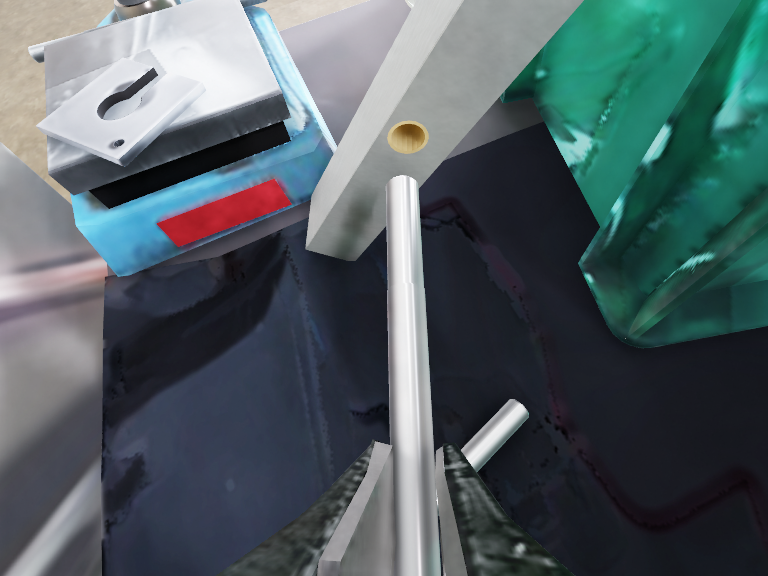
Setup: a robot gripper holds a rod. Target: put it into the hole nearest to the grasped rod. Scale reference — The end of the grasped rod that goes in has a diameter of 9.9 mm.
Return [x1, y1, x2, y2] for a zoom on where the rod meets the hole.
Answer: [270, 90, 500, 320]
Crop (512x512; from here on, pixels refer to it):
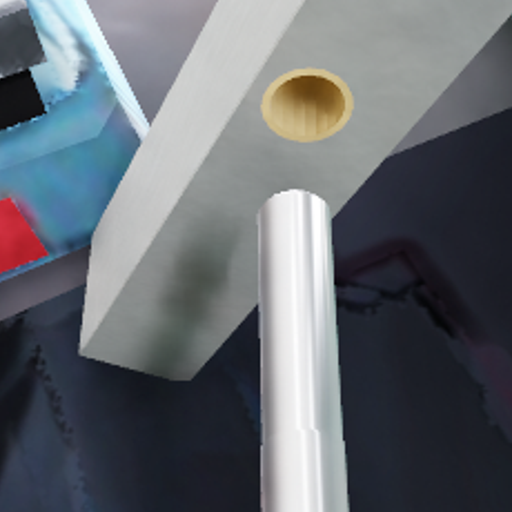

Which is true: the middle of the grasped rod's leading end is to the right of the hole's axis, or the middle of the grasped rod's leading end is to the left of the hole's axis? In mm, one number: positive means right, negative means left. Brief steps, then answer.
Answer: Leading end at [293, 209], hole at [307, 106]
Gap along the axis ≈ 21.8 mm
Pushed straight in, it lands at [291, 98]
Its miss has a component of 15.4 px left
Scale that way ≈ 6.66 px/mm
Offset = 15.4 / 6.66 = 2.3 mm
Answer: -2.3

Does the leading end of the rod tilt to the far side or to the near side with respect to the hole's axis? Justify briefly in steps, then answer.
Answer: Leading end at [293, 209]
30 mm back along its center line: [301, 408]
If it were straight, that would be at [297, 396]
The difference has a component of 13.4 px to the far side
At about 4.07 px/mm, that's 13.4 / 4.07 = 3.3 mm
Its tail end leans asin(3.3 / 30) = 6° that way, so its leading end points to the near side
Answer: Near side

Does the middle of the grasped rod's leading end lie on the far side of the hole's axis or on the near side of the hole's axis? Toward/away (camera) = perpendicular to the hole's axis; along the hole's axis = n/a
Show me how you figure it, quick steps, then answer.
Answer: Leading end at [293, 209], hole at [307, 106]
Gap along the axis ≈ 21.8 mm
Pushed straight in, it lands at [291, 98]
Its miss has a component of 8.9 px to the near side
Scale that way ≈ 5.36 px/mm
Offset = 8.9 / 5.36 = 1.7 mm
Answer: Near side

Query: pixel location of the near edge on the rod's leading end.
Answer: [292, 186]

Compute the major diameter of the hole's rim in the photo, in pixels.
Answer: 75

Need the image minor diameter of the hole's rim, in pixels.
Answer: 60

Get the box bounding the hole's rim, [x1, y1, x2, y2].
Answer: [269, 75, 344, 135]

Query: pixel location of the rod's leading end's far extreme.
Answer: [294, 230]

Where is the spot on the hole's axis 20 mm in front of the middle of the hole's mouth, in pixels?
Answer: [310, 207]

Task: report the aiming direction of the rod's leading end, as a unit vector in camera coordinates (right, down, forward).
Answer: [-0.01, -0.93, 0.37]
